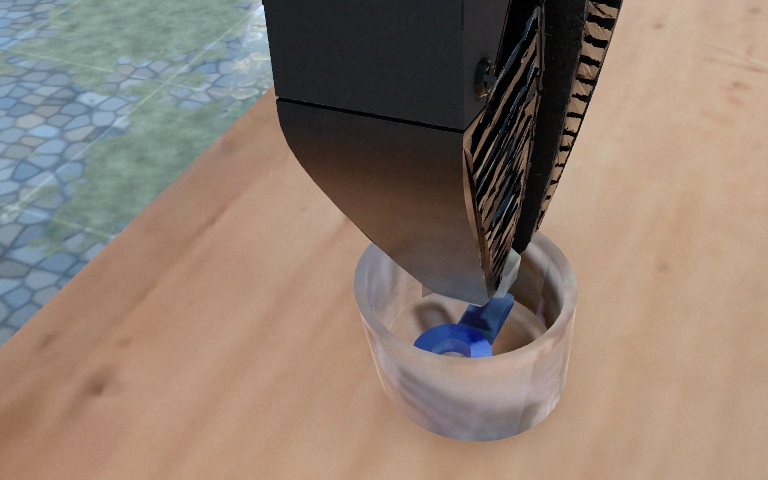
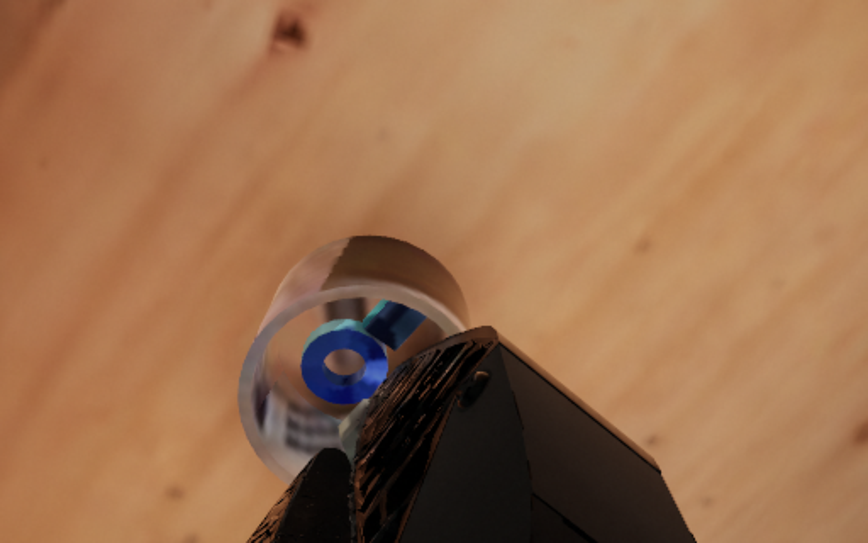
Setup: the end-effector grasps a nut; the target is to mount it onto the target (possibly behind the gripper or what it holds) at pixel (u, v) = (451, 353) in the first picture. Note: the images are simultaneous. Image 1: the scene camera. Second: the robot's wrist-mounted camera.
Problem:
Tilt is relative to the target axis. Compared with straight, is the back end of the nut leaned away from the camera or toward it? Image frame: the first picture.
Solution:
Away from the camera
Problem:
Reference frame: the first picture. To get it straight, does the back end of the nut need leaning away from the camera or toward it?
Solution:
Toward the camera
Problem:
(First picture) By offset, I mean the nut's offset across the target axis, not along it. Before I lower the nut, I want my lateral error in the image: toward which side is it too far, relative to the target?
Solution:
The right.
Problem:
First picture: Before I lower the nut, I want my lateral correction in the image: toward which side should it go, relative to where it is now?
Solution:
The left.
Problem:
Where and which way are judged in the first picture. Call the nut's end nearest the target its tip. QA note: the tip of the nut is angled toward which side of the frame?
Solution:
Left
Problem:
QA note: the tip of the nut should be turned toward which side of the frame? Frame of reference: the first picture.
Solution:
Right
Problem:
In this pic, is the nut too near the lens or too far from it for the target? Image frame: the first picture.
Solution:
Too far
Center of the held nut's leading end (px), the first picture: [481, 276]
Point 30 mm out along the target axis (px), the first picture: [451, 237]
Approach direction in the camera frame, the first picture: [0.05, 0.76, 0.65]
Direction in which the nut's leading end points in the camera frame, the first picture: [-0.06, 0.78, 0.62]
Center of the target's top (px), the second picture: [344, 367]
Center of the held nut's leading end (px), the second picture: [376, 429]
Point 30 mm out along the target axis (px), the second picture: [342, 463]
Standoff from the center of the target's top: 19.8 mm
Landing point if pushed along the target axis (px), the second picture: [374, 369]
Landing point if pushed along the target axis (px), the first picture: [479, 349]
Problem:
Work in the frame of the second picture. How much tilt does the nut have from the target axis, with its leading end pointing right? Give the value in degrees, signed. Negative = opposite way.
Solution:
-7
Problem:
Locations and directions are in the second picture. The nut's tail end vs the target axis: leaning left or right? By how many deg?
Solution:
Right, 7°
